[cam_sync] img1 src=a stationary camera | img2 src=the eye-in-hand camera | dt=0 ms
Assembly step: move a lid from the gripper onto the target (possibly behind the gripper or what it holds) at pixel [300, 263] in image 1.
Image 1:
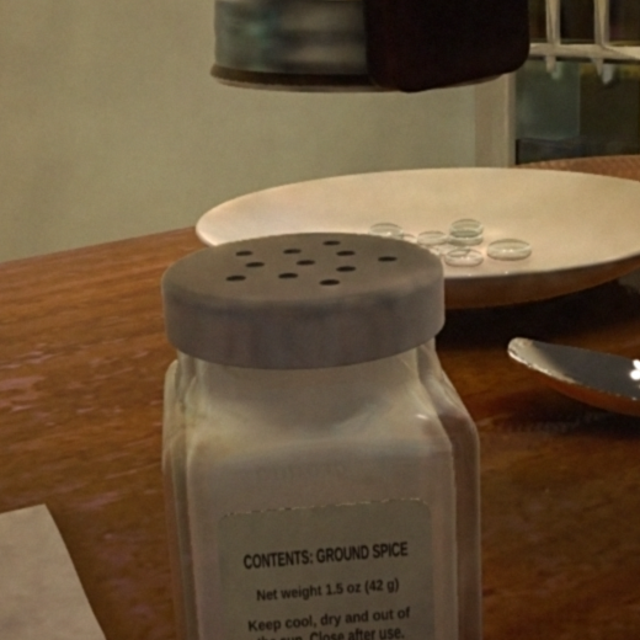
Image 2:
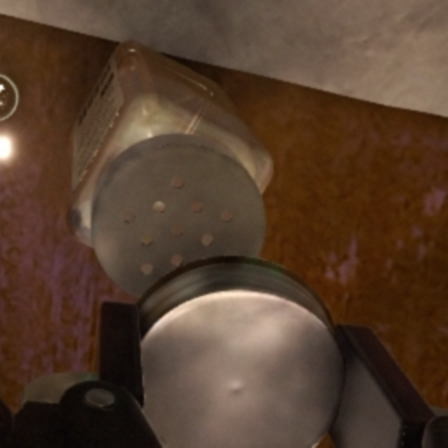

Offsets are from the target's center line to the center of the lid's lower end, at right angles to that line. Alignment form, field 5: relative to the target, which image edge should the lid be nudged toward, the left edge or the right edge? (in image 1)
Left edge

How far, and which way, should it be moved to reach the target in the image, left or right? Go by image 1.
9 mm left

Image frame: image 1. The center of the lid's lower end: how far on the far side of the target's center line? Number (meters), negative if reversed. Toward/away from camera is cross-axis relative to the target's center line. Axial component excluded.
0.016

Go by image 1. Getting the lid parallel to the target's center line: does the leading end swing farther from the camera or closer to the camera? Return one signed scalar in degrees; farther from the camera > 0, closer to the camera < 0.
0

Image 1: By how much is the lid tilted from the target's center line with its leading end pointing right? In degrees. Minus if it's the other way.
-2

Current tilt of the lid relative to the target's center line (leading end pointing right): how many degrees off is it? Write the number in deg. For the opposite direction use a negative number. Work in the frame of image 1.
-2
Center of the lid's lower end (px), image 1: (355, 75)
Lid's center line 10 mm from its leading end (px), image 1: (355, 7)
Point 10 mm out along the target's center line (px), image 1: (296, 194)
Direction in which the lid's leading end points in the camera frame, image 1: [0.02, 0.97, 0.26]
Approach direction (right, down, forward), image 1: [0.07, 0.97, 0.25]
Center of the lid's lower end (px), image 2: (227, 350)
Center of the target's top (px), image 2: (178, 228)
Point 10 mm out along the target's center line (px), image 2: (184, 246)
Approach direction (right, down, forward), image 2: [0.00, -0.27, 0.96]
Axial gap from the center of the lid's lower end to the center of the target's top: 0.025 m
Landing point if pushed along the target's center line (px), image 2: (209, 294)
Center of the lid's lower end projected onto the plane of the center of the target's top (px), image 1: (361, 234)

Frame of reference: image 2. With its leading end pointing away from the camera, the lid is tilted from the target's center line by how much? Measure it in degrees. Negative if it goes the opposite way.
-1

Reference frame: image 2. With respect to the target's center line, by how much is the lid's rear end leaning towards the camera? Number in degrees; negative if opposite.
-1

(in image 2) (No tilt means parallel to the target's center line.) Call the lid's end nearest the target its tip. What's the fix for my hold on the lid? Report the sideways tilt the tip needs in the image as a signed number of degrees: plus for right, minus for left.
-2°

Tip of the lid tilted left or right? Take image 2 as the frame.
Right
